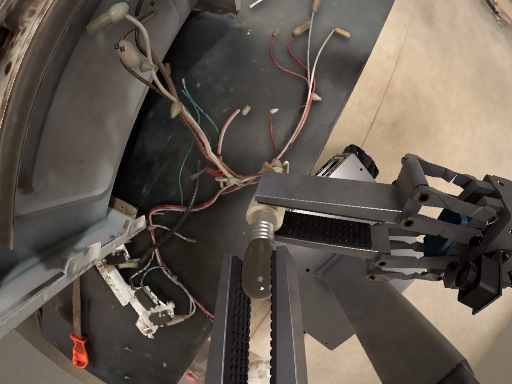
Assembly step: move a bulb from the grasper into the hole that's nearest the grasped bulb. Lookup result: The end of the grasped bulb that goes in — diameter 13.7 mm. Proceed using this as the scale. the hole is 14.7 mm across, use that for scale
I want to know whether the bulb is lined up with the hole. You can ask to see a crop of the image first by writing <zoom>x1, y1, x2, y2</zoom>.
<zoom>170, 170, 310, 310</zoom>
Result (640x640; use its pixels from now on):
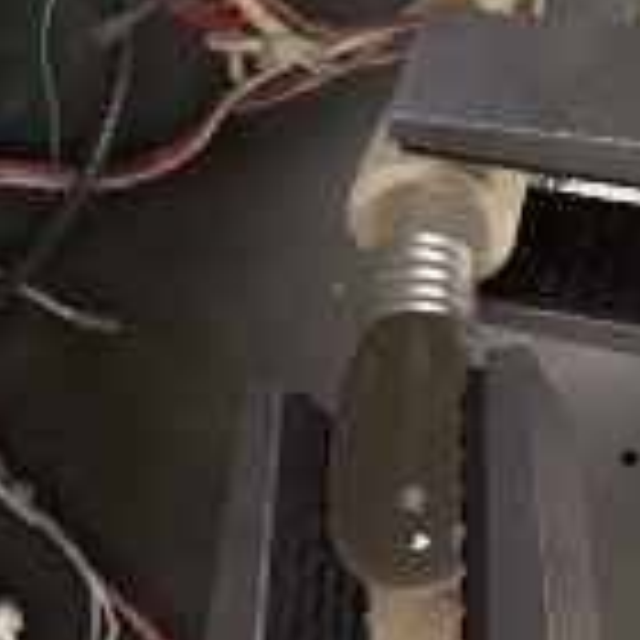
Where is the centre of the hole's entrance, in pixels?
[428, 229]
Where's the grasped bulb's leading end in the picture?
[421, 231]
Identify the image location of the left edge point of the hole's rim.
[369, 211]
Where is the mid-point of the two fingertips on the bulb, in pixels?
[414, 433]
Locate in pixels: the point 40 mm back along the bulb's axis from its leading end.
[409, 537]
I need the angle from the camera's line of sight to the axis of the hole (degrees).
45.9°
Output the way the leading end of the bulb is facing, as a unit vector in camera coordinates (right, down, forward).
[0.05, -0.71, 0.70]
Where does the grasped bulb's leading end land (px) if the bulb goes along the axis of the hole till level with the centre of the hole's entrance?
[425, 218]
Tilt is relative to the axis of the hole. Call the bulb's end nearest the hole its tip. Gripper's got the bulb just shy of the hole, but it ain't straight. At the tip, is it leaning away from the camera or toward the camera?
Toward
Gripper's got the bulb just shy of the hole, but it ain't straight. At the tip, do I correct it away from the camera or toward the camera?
Away
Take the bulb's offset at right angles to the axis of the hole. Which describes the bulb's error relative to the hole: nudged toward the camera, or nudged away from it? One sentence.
It's nudged toward the camera.
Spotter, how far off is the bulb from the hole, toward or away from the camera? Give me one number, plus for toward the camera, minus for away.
+1.8 mm
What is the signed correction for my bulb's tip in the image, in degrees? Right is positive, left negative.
12.2°
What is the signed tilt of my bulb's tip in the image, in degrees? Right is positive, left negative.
-12.2°
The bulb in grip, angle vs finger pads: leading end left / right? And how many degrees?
left, 0.5°
